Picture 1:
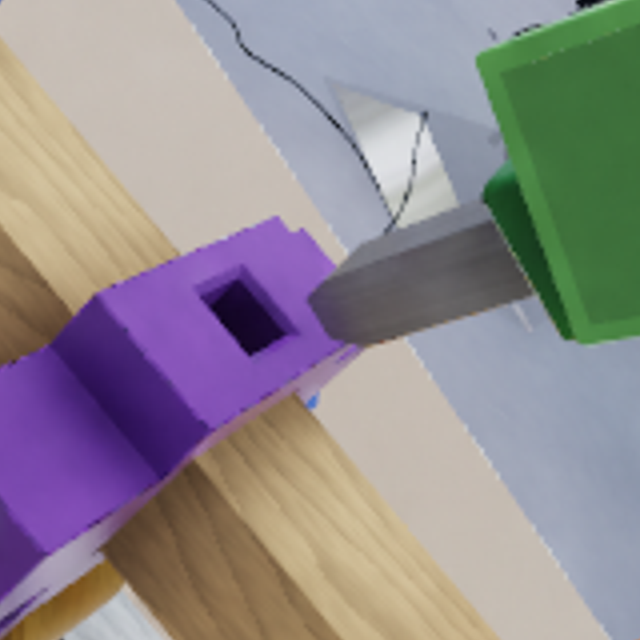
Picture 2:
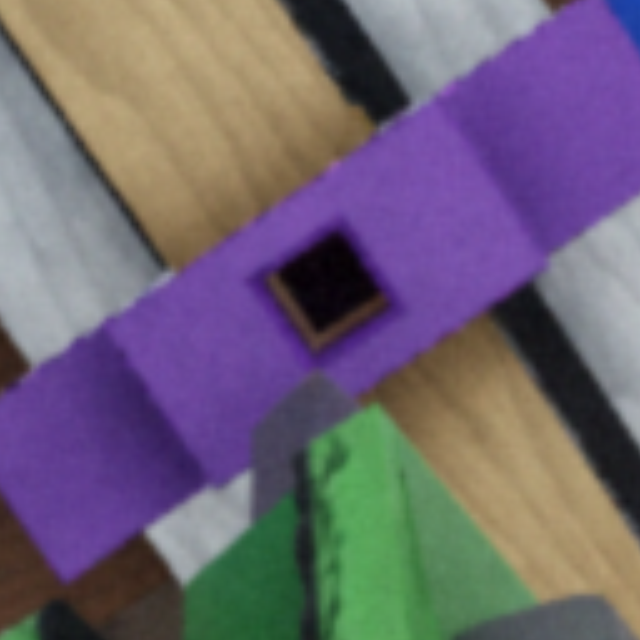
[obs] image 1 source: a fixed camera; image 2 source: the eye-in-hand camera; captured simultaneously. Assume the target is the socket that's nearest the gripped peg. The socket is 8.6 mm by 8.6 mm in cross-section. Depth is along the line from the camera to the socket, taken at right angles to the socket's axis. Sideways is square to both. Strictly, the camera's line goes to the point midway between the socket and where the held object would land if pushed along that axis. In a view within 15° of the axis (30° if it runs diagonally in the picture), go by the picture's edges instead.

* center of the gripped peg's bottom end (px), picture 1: [329, 307]
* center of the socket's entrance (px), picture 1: [248, 312]
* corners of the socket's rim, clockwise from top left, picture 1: [197, 290], [243, 268], [296, 332], [253, 357]
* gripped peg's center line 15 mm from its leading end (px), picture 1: [439, 269]
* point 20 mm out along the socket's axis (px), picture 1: [362, 196]
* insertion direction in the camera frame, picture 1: [-0.64, 0.55, 0.54]
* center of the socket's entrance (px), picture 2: [326, 295]
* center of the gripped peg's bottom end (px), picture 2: [316, 403]
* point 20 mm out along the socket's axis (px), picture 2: [323, 311]
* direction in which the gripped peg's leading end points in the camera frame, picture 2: [-0.02, -0.56, 0.83]
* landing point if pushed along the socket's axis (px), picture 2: [318, 388]
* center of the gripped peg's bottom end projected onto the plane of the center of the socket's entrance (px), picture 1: [261, 372]
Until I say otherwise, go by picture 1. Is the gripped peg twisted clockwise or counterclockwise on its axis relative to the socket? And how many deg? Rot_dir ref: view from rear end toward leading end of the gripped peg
11 degrees counterclockwise
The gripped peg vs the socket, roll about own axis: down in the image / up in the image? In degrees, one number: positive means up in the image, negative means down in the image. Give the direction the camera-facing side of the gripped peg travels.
-11
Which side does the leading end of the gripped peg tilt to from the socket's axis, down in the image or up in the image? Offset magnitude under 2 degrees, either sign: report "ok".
up
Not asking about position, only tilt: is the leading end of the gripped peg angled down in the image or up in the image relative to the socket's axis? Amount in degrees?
17 degrees up
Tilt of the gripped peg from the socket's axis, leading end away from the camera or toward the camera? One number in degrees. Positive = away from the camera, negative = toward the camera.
14
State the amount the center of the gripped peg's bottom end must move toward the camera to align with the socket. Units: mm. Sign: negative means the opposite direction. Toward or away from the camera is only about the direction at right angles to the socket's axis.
-6.1
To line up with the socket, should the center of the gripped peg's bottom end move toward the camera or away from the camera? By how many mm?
6.1 mm away
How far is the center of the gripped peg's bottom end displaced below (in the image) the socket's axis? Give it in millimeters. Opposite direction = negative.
5.6
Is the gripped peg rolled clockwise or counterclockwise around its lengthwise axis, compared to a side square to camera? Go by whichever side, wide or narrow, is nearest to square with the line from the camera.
counterclockwise
